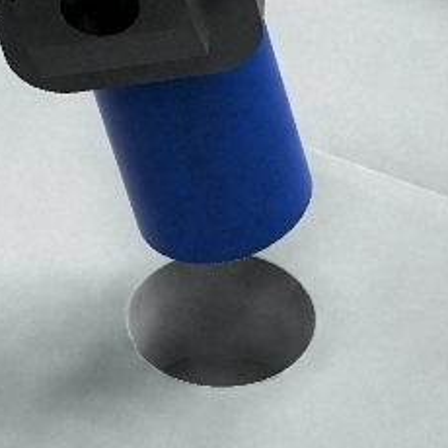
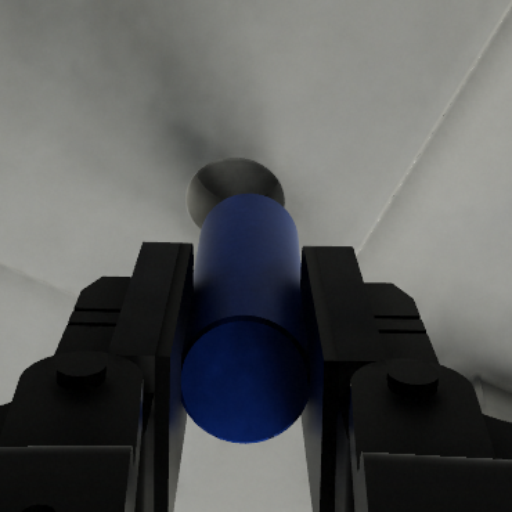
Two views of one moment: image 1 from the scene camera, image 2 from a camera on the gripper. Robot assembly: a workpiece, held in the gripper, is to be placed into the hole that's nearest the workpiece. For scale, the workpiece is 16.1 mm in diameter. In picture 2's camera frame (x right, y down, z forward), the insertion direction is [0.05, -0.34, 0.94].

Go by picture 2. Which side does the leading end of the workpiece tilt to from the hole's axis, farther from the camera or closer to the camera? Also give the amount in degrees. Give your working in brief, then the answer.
If it were straight, the workpiece would be seen about 33° from end-on
It's seen about 20° from end-on
Its back end leans 33 - 20 = 13° closer to the camera, so its leading end points farther from the camera
=> farther, 13°
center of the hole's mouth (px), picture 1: (220, 317)
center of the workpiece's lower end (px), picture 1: (225, 204)
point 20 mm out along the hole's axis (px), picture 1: (223, 159)
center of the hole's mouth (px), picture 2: (235, 201)
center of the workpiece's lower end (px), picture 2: (249, 240)
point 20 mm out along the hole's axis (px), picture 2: (228, 268)
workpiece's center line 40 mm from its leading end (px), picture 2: (245, 348)
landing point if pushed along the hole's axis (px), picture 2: (251, 202)
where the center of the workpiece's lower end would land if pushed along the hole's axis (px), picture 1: (223, 295)
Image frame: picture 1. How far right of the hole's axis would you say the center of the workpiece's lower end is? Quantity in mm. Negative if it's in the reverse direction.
0.2
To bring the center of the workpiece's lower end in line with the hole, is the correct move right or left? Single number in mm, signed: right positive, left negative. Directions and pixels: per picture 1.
-0.2
